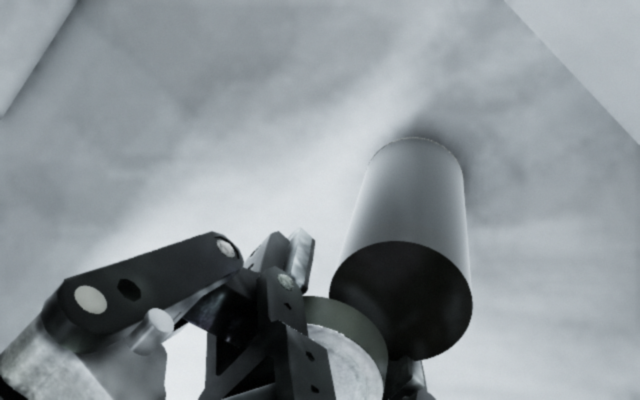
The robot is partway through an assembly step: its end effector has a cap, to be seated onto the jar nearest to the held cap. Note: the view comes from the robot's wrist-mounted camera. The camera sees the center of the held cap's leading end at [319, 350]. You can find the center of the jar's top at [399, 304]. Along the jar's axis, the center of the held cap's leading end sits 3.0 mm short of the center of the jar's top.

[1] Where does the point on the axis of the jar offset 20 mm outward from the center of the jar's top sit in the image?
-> [393, 349]
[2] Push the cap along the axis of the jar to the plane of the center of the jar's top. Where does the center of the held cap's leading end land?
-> [321, 344]
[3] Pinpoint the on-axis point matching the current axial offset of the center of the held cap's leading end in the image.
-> [398, 310]
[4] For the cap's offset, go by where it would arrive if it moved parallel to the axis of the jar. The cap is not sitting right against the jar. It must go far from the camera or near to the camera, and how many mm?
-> Near to the camera, by 20 mm.
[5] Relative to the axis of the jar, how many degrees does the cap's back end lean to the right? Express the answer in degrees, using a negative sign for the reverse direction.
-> -1
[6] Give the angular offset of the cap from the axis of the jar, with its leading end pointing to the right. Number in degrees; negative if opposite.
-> +1
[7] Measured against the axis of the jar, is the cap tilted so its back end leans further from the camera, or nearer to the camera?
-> further
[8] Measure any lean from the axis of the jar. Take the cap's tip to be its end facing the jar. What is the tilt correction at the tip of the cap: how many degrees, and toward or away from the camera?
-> 4° away from the camera
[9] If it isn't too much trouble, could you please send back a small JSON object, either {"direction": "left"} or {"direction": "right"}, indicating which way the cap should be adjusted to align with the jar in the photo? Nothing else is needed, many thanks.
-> {"direction": "right"}
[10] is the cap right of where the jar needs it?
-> no
